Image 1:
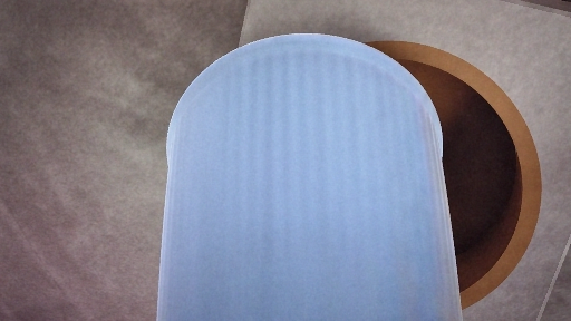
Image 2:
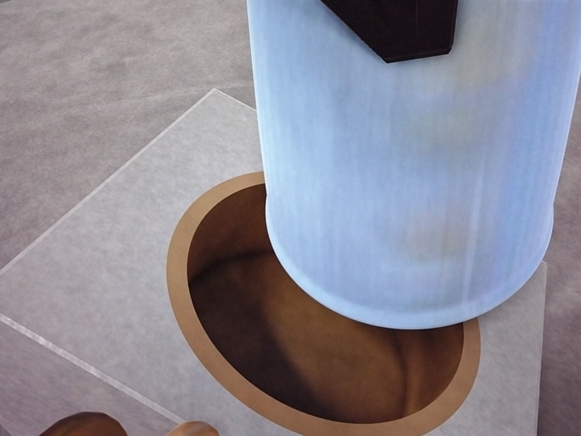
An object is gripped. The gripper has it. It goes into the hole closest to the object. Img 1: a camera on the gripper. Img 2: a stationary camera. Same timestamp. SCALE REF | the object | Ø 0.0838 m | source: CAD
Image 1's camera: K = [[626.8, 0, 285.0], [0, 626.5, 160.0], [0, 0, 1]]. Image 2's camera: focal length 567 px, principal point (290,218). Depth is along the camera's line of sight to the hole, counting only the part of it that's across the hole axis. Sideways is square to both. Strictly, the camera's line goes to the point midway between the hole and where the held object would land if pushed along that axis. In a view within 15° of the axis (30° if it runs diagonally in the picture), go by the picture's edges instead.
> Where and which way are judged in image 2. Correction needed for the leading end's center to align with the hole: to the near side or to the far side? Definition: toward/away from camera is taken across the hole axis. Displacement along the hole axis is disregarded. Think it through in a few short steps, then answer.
Image 2: leading end at (403,199), hole at (331,282)
Image 1: leading end at (304,159), hole at (385,188)
Let g be the gap along the axis, d the offset away from image 2's camera, and s the offset to the right in image 2
s ≈ 5.1 mm
In image 2 it looks 32.7 mm out along the axis: 0.69 g + 0.72 d - 0.02 s = 32.7
In image 1 it looks -25.8 mm across the axis (right is positive): -0.99 d - 0.14 s = -25.8
Solving: g = 21.1 mm, d = 25.3 mm
So: Near side
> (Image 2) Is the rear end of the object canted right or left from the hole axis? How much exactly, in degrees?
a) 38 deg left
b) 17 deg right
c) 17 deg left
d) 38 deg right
c
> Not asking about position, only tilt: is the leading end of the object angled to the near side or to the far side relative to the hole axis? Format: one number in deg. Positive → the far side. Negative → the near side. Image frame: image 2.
23
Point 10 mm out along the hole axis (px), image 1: (380,196)
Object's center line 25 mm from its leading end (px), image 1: (305,211)
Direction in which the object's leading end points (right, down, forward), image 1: [0.01, -0.59, 0.81]
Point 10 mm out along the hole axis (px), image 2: (344,261)
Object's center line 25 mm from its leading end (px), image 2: (405,145)
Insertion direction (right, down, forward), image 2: [-0.30, 0.67, 0.67]
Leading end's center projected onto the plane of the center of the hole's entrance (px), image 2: (375,243)
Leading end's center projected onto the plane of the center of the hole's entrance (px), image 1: (320,146)
